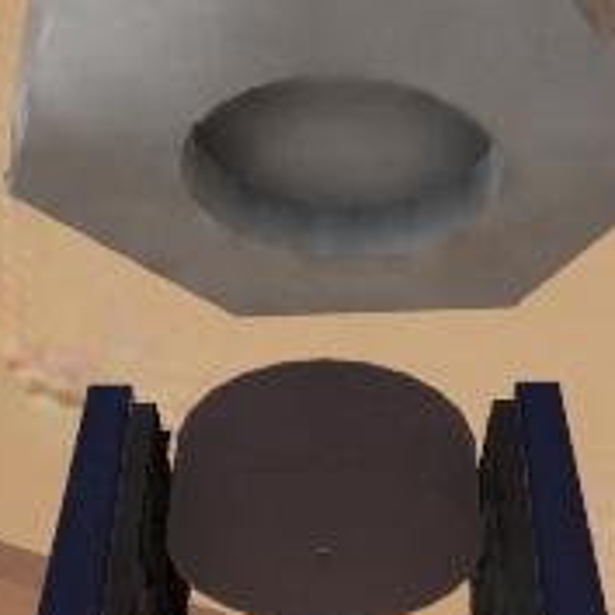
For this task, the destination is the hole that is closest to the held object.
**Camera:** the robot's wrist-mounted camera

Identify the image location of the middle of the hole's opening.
(341, 178)
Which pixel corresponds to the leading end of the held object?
(326, 454)
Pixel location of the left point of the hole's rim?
(180, 172)
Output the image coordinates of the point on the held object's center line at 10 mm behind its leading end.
(325, 545)
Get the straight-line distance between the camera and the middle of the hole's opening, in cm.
12.0 cm
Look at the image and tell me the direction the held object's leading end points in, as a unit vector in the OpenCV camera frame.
[-0.01, -0.83, 0.56]
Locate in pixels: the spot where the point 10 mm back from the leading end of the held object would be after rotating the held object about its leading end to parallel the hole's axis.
(323, 558)
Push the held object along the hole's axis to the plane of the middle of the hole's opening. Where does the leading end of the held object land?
(335, 176)
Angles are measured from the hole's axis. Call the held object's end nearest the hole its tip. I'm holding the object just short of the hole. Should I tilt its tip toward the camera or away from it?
Toward the camera.
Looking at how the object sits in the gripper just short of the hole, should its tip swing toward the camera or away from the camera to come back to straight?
Its tip should swing 17° toward the camera.
